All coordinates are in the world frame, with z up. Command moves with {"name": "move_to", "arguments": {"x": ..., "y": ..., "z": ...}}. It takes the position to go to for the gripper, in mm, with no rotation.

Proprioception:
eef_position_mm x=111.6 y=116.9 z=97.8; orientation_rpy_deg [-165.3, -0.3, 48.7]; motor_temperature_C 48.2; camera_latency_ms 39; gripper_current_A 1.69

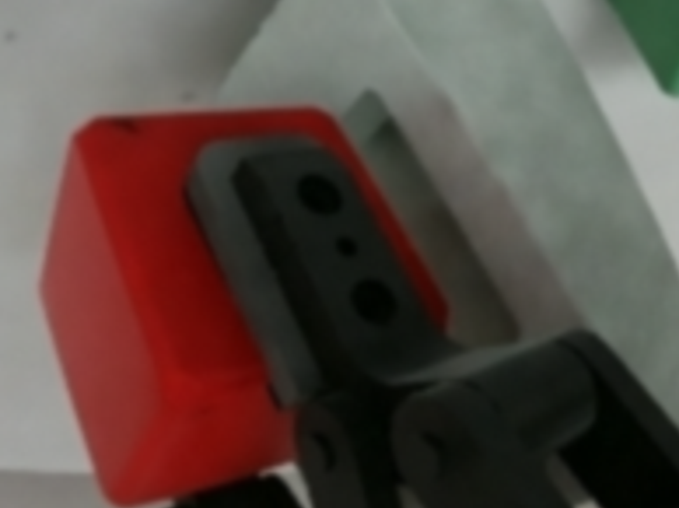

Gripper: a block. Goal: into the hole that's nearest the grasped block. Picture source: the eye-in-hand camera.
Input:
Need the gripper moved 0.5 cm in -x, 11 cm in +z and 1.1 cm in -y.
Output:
{"name": "move_to", "arguments": {"x": 106.6, "y": 105.9, "z": 207.8}}
